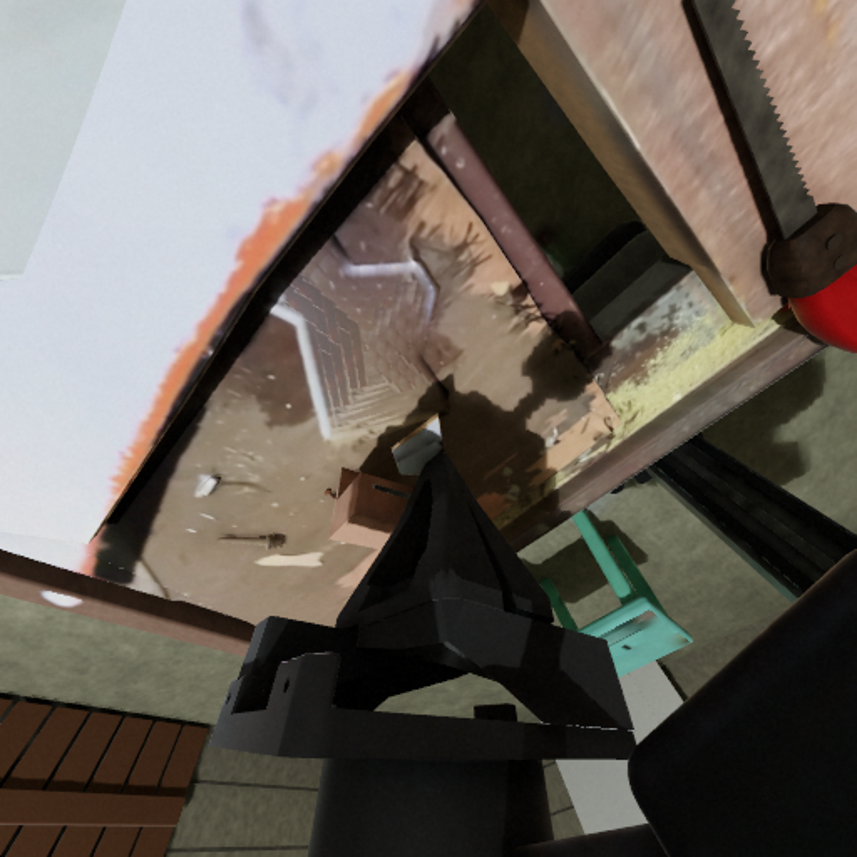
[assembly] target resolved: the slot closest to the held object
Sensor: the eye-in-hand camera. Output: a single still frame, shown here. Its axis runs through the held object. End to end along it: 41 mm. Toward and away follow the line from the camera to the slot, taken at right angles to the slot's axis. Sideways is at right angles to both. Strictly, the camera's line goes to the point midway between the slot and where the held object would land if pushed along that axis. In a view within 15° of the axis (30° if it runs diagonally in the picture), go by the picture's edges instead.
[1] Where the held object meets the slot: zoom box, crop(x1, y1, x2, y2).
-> crop(330, 400, 500, 570)
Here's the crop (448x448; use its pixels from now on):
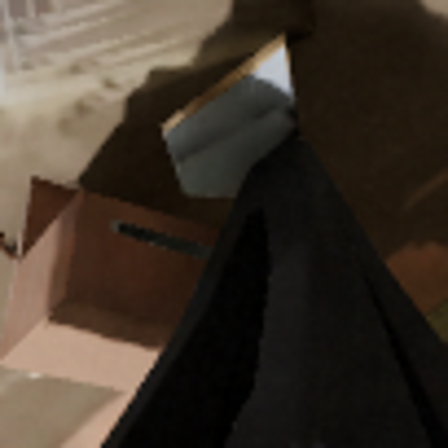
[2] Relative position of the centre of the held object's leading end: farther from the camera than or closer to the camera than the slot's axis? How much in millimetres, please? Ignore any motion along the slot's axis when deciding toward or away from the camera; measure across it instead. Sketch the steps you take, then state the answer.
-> Leading end at [199, 196], slot at [174, 243]
Gap along the axis ≈ 18.5 mm
Pushed straight in, it lands at [159, 234]
Its miss has a component of 5.0 px closer to the camera
Scale that way ≈ 3.93 px/mm
Offset = 5.0 / 3.93 = 1.3 mm
Final answer: 1.3 mm closer
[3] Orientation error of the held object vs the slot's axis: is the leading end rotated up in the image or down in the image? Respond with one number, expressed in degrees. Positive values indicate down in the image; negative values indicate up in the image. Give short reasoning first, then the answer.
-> Leading end at [199, 196]
30 mm back along its center line: [255, 86]
If it were straight, that would be at [280, 120]
The difference has a component of 42.4 px up in the image
At about 5.74 px/mm, that's 42.4 / 5.74 = 7.4 mm
Its rear end leans asin(7.4 / 30) = 14° that way, so its leading end points down in the image
Final answer: +14
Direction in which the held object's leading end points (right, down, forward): [-0.37, 0.73, 0.58]
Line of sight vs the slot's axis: 36°
